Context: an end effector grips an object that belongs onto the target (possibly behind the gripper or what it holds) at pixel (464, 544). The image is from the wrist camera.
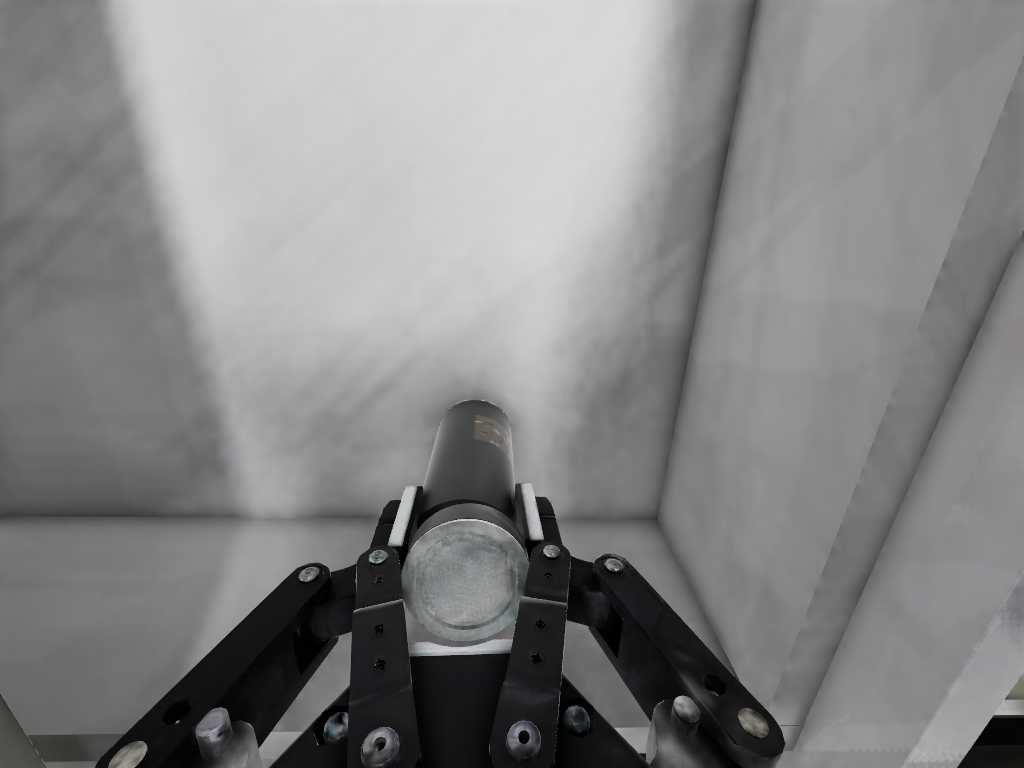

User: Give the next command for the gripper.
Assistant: Swing the object's back end 15° away from the camera, pivoting on its leading end. Shift the object 1.9 mm left and 4.8 mm away from the camera. Then guide it straight on.
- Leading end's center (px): (468, 560)
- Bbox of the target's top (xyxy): [410, 499, 518, 584]
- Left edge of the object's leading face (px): (407, 555)
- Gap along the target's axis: 12.7 mm
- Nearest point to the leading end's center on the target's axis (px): (461, 570)
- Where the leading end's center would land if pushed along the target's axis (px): (470, 534)
